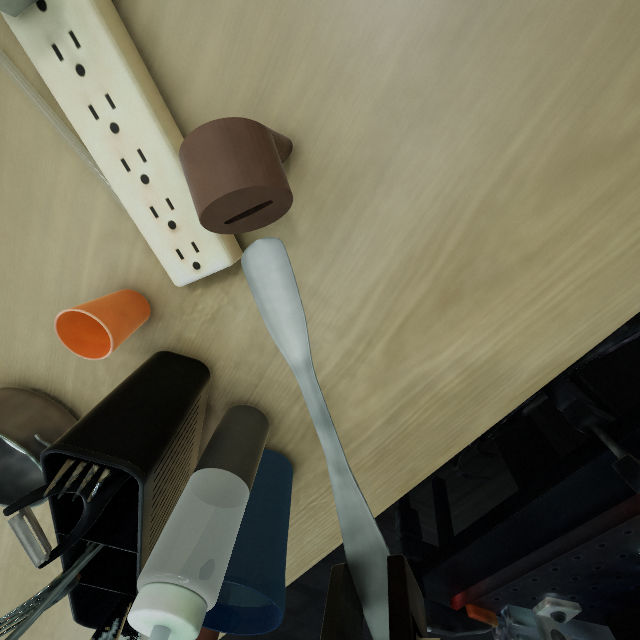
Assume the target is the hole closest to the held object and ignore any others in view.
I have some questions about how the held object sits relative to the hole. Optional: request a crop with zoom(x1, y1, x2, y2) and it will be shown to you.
zoom(100, 150, 400, 450)
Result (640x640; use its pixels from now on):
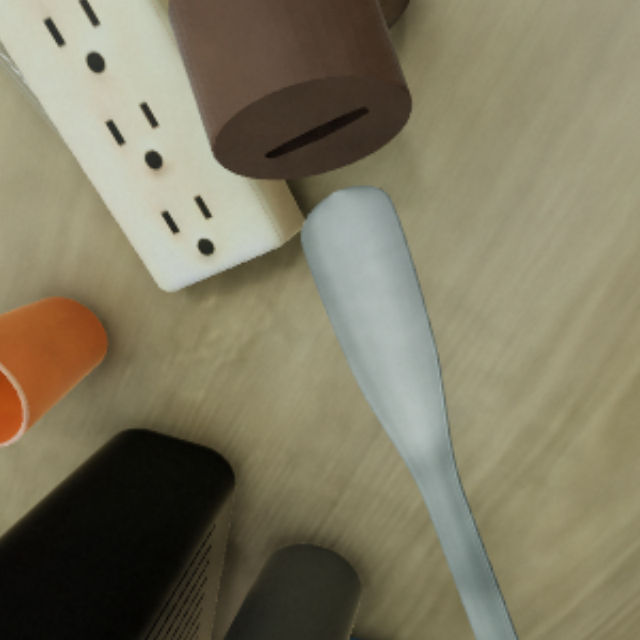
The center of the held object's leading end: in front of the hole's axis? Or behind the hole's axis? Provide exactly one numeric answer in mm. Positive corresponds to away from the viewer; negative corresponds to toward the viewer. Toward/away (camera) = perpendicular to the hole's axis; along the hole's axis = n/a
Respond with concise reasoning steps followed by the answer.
Leading end at x=336, y=192, hole at x=316, y=134
Gap along the axis ≈ 15.4 mm
Pushed straight in, it lands at x=314, y=125
Its miss has a component of 8.7 px toward the viewer
Scale that way ≈ 2.14 px/mm
Offset = 8.7 / 2.14 = 4.1 mm
Answer: -4.1
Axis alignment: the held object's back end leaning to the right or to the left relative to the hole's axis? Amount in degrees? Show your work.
Leading end at x=336, y=192
50 mm back along its center line: x=414, y=413
If it were straight, that would be at x=410, y=415
The difference has a component of 3.7 px to the right
At about 4.83 px/mm, that's 3.7 / 4.83 = 0.8 mm
Its back end leans asin(0.8 / 50) = 1° that way, so its leading end points to the left
Answer: 1° right
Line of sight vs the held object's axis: 68°
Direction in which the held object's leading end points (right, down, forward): [-0.34, -0.94, 0.08]
